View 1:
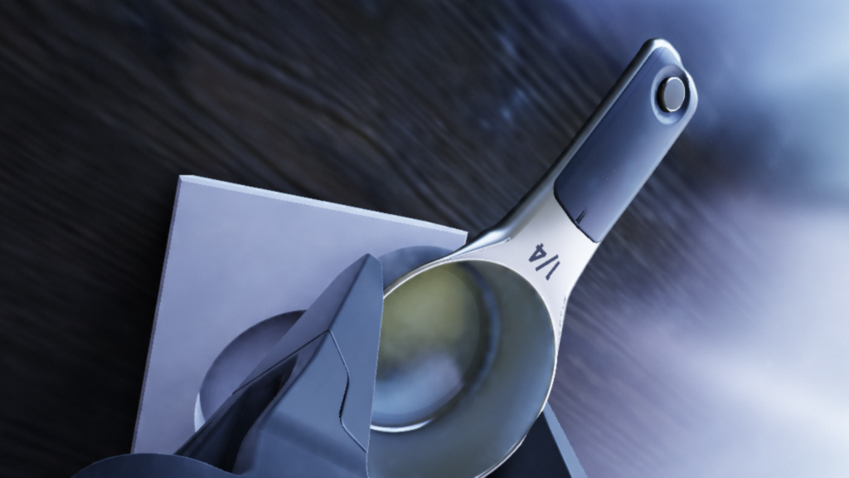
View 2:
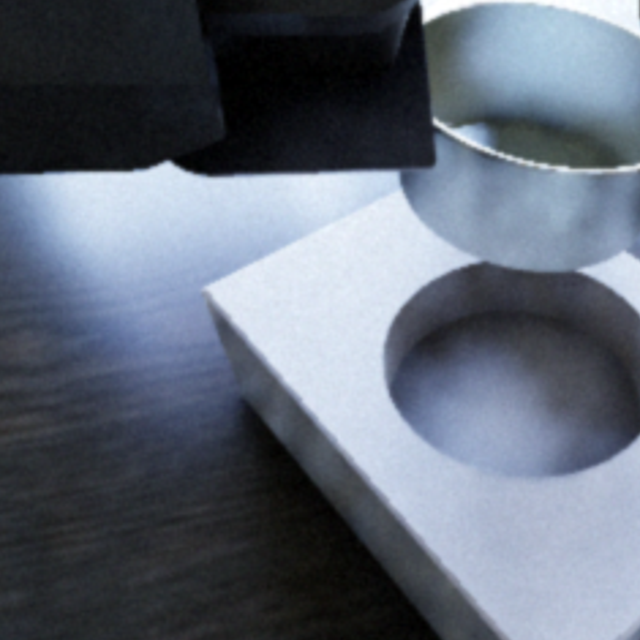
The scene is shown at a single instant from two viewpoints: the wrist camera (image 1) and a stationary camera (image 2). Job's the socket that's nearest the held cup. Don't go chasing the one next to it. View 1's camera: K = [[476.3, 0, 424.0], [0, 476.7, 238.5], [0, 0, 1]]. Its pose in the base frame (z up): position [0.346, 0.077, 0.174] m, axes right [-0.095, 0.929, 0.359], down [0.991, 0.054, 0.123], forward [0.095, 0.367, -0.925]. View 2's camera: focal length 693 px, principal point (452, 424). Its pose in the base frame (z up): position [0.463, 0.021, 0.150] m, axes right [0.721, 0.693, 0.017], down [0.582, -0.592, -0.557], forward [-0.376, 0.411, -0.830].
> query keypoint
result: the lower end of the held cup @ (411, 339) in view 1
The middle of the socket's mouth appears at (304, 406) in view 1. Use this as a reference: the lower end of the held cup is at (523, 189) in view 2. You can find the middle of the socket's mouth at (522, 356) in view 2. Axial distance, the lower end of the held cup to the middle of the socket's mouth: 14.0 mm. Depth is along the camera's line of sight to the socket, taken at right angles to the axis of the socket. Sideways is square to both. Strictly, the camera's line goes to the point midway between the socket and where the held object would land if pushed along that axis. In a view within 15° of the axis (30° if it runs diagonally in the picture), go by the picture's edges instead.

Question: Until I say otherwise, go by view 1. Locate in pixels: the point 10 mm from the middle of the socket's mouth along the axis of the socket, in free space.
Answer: (308, 423)
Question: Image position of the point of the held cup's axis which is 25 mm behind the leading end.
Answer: (455, 380)
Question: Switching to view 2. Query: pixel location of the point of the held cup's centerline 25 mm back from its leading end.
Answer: (550, 78)
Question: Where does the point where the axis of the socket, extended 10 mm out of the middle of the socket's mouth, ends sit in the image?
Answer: (527, 323)
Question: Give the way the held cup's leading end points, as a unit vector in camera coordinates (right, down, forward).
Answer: [-0.12, 0.57, 0.81]
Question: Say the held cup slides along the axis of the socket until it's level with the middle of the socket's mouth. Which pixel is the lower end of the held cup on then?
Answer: (517, 239)
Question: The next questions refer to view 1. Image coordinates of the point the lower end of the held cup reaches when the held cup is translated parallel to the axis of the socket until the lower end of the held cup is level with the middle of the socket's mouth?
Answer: (396, 325)
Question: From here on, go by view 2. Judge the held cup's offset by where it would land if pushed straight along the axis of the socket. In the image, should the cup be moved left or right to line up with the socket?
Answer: Right
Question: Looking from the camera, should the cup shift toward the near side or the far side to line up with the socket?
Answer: Near side
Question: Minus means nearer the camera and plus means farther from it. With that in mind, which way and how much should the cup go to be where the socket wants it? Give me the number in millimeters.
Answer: -35.0 mm
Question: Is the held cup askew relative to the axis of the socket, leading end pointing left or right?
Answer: Left
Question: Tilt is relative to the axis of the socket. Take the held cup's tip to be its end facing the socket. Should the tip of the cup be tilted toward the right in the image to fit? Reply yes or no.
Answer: yes
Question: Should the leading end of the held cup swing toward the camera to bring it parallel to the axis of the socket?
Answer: No
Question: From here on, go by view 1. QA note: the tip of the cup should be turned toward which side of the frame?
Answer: Right
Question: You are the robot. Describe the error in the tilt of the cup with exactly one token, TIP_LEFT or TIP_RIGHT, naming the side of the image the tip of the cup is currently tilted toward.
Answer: TIP_LEFT
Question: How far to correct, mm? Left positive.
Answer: 34.8 mm
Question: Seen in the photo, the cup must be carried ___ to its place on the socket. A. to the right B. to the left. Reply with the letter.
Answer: B
